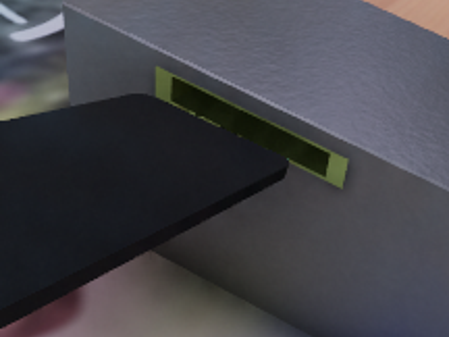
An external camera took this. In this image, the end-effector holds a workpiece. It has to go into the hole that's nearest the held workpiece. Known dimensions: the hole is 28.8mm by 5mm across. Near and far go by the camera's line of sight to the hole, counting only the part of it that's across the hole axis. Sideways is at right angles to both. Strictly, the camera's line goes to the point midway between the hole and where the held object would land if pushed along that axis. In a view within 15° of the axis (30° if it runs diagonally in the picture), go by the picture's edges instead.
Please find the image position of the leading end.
(216, 131)

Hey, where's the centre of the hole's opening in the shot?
(248, 126)

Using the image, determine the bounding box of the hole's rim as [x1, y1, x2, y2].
[171, 75, 330, 177]

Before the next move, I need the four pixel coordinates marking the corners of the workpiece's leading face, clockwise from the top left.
(142, 91), (295, 160), (291, 173), (139, 104)

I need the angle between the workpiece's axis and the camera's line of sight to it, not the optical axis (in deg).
41°

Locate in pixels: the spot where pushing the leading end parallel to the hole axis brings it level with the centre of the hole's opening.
(252, 107)

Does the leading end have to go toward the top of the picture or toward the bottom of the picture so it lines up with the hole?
Down

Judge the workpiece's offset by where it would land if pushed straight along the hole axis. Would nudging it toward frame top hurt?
Yes

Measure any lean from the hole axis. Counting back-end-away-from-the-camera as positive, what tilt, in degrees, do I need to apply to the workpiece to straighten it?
15 degrees

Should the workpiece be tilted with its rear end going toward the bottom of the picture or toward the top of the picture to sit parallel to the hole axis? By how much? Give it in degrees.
Down, 10°

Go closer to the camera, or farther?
Farther.

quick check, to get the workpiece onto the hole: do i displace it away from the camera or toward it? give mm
away from the camera, 3.3 mm

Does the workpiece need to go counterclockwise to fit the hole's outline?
No
